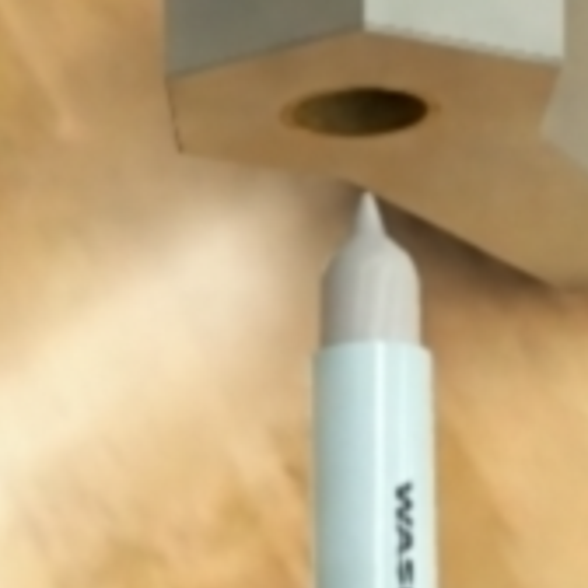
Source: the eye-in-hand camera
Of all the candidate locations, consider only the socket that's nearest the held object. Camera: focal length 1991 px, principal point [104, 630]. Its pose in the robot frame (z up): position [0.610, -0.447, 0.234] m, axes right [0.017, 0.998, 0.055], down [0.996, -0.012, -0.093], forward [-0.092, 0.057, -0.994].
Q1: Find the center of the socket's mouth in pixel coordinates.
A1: [359, 113]

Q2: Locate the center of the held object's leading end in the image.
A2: [366, 193]

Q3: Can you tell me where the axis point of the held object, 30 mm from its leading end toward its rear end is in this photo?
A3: [371, 530]

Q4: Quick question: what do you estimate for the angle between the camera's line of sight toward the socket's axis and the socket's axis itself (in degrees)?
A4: 70.3 degrees

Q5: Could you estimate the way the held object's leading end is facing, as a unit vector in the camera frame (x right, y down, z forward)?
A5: [0.00, -0.99, 0.13]

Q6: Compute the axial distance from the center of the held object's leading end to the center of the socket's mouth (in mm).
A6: 8.8 mm

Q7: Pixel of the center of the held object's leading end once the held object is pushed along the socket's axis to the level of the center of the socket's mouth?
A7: [365, 96]

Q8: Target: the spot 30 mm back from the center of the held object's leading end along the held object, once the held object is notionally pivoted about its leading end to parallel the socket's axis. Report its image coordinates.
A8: [370, 532]

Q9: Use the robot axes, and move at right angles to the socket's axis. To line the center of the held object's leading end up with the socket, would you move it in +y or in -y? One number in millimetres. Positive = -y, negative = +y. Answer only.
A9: -0.2

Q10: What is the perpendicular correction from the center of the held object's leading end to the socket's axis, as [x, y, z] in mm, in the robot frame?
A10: [0.0, 0.2, -4.1]

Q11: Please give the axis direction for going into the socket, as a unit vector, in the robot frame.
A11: [-1.00, 0.02, 0.00]

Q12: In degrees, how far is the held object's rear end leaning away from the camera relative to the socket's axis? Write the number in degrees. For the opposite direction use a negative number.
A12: -2.2

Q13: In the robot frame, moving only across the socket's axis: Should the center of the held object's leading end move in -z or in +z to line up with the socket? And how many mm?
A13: -z, 4.1 mm

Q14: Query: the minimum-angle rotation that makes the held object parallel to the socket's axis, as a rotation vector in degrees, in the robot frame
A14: [0, 2, 0]

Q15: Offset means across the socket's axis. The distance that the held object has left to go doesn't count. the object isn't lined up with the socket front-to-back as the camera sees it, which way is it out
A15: forward, toward the camera
